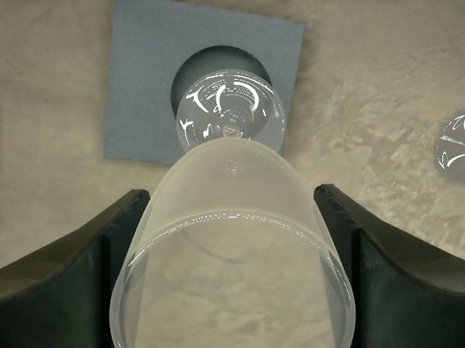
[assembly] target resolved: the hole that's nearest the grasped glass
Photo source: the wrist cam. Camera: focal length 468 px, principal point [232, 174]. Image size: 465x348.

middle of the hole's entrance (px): [222, 98]
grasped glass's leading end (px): [231, 124]
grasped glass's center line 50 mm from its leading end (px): [230, 143]
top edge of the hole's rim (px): [222, 45]
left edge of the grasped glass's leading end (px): [177, 124]
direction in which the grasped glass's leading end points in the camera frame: [0.00, -0.31, 0.95]
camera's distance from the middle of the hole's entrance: 32.8 cm

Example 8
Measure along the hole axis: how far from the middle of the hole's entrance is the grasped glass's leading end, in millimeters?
Can't tell exactly when looking along the axis: roughly 14 to 47 mm. A look from the side would settle it.
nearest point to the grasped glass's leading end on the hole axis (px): [226, 104]
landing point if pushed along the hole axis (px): [226, 117]

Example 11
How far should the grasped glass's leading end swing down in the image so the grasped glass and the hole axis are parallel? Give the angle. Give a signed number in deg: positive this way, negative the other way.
1

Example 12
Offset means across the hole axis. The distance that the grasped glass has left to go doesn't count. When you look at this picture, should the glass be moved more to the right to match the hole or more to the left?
left

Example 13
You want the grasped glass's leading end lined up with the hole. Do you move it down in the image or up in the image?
up

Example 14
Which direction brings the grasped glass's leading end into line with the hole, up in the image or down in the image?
up

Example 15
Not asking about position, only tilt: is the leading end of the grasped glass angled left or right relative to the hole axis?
right

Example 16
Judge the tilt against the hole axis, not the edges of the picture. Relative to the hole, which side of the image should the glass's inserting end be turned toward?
Left
